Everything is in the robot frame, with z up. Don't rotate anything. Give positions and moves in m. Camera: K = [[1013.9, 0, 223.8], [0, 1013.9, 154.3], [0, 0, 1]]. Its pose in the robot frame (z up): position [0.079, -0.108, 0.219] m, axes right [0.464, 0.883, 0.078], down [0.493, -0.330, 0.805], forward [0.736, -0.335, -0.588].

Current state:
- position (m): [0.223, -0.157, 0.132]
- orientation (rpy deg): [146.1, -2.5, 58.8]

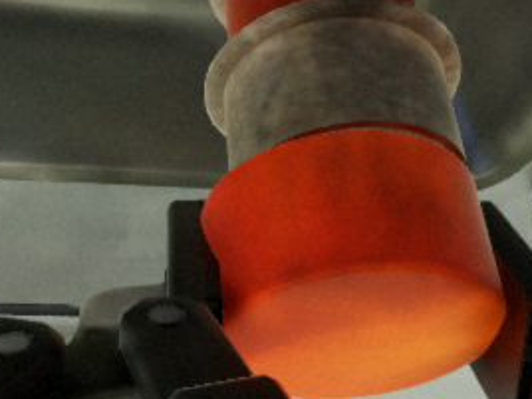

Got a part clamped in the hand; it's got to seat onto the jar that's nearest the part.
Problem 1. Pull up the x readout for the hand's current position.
0.223
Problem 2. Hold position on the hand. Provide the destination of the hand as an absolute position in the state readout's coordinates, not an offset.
[0.223, -0.157, 0.132]
